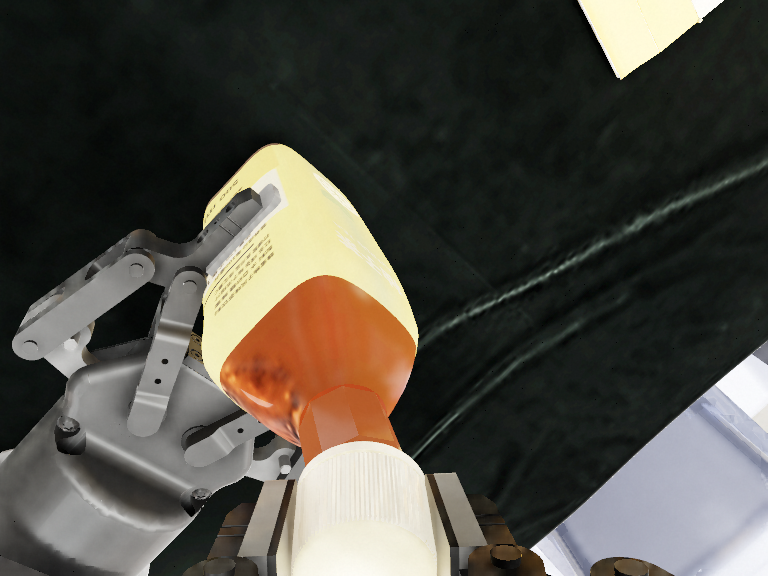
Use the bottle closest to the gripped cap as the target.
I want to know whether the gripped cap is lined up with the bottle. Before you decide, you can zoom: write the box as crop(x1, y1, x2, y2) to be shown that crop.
crop(230, 316, 490, 576)
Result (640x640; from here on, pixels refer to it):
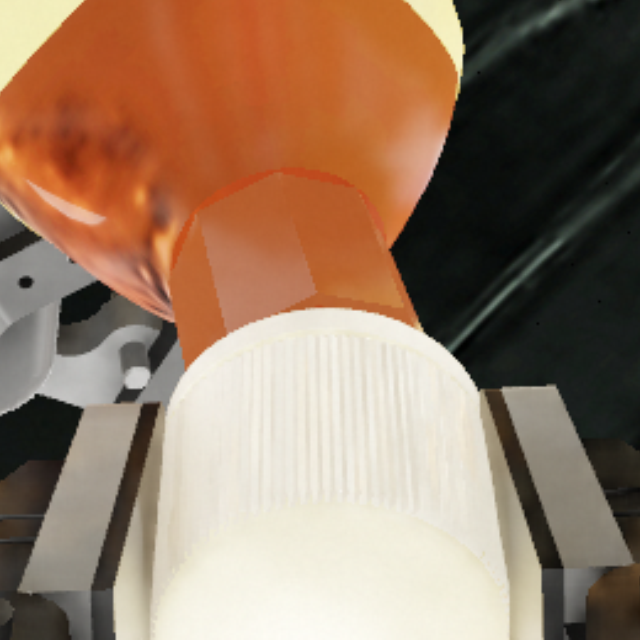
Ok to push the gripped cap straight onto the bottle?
Not yet. Swing the gripped cap's tail end 11° to the right and 5° away from the viewer, pivoting on its leading end. Then push it straight on.
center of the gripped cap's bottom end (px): (327, 435)
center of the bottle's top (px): (320, 394)
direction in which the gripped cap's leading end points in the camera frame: [-0.05, -0.39, 0.92]
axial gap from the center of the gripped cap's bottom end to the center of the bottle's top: 6.2 mm
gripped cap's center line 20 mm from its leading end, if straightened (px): (379, 599)
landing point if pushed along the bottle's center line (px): (314, 391)
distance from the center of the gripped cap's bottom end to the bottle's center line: 0.7 mm
